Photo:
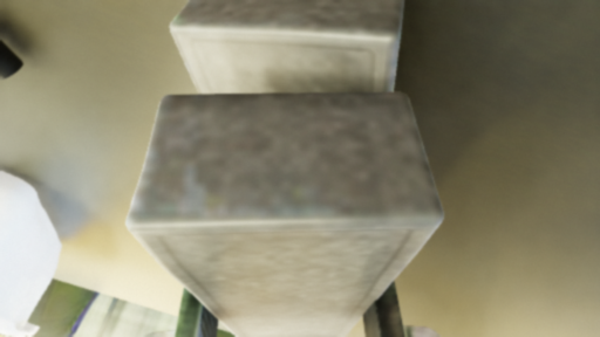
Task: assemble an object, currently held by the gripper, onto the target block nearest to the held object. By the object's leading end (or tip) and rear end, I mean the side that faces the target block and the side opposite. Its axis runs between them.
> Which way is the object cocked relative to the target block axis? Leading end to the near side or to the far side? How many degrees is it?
Far side, 2°
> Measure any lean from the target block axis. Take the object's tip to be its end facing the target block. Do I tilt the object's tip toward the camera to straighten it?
Yes.
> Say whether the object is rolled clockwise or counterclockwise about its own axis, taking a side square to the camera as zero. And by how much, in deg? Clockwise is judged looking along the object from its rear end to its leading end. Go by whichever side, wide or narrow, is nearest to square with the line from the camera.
0°
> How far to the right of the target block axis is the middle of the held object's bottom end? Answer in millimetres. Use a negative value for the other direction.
-1.7
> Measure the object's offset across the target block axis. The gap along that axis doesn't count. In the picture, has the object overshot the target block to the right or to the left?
It has overshot to the left.
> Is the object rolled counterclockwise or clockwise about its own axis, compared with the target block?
Clockwise
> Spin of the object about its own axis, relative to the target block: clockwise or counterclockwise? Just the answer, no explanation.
Clockwise
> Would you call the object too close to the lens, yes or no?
No
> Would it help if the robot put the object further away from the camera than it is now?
No
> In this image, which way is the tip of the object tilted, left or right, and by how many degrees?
Left, 15 degrees
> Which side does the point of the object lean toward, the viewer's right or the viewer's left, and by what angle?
The viewer's left, 15°
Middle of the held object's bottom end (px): [289, 223]
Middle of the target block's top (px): [303, 191]
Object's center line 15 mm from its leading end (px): [290, 264]
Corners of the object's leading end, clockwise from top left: [159, 90], [408, 87], [339, 274], [242, 276]
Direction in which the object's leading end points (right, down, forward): [-0.03, -0.83, 0.56]
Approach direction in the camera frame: [0.24, -0.81, 0.54]
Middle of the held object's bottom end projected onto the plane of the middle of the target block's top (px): [296, 199]
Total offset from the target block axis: 7.4 mm
